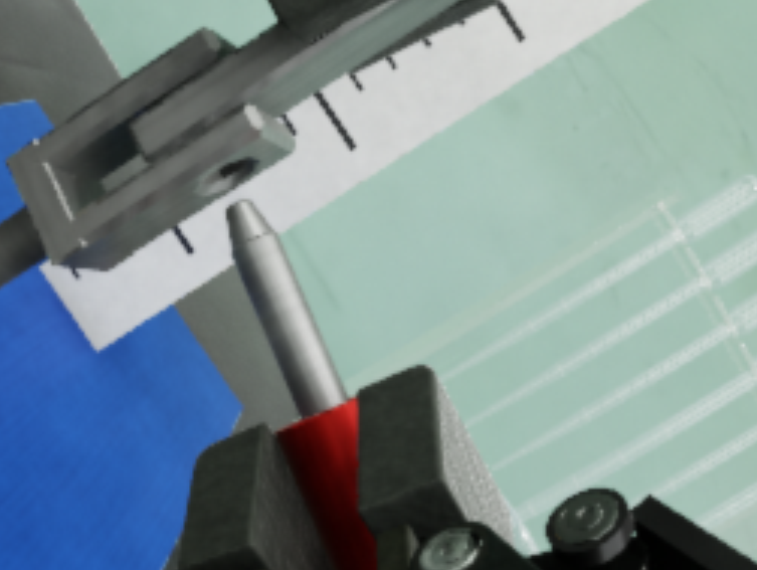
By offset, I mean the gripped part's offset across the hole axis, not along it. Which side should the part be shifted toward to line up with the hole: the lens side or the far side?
the far side
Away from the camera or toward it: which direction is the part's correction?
Away from the camera.
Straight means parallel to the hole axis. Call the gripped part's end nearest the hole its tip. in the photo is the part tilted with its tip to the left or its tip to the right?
right
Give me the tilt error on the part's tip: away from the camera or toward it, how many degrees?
Toward the camera, 5°
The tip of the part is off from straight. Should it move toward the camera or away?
away
